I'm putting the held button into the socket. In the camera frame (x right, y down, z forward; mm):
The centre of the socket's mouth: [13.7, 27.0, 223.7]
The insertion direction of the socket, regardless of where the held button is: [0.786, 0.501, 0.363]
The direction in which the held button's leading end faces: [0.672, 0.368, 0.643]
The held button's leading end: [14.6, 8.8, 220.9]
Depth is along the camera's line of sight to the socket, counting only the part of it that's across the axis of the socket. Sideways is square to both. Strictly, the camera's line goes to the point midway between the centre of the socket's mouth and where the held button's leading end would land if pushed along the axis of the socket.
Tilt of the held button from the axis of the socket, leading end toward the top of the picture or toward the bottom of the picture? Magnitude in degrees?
up, 4 degrees
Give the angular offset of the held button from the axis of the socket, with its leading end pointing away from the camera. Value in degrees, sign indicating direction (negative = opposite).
19
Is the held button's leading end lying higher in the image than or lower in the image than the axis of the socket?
higher
